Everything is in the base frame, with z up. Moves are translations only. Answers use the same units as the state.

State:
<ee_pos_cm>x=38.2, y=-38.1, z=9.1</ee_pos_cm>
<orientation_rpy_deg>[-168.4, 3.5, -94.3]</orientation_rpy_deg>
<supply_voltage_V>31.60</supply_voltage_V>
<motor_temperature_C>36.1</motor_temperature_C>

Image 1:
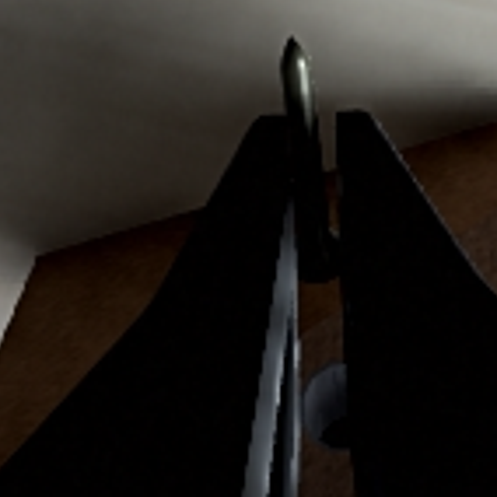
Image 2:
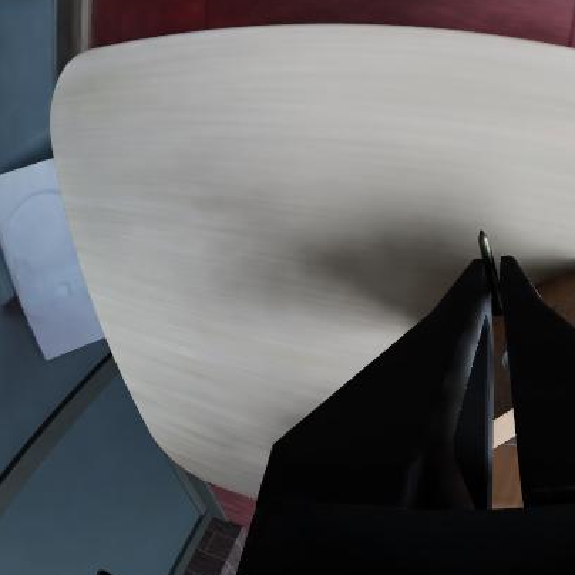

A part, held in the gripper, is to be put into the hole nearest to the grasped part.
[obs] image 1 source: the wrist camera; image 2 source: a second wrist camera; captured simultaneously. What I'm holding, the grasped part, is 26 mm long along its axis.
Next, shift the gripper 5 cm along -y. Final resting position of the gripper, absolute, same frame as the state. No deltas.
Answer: x=38.2, y=-43.1, z=9.1
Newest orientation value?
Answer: [-168.4, 3.5, -94.3]
